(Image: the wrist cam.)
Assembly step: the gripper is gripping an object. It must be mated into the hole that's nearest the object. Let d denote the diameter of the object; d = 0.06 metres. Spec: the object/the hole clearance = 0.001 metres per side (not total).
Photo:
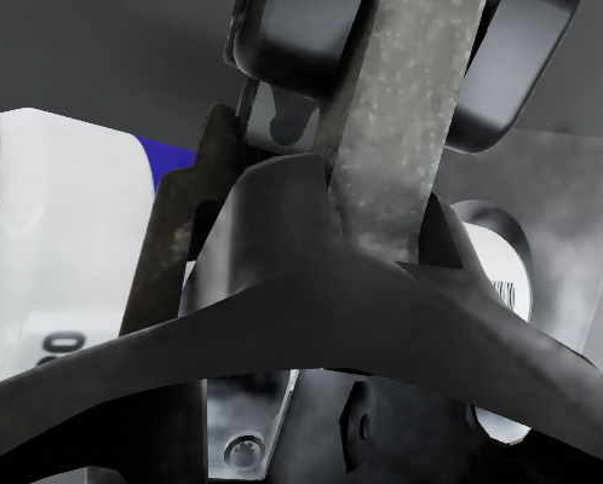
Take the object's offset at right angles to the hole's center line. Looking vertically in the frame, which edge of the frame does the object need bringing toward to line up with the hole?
The top edge
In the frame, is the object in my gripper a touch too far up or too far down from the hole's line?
down
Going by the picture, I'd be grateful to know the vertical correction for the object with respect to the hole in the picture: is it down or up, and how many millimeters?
Up, 12.3 mm
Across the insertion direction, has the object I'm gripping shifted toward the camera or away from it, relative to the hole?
It has shifted toward the camera.
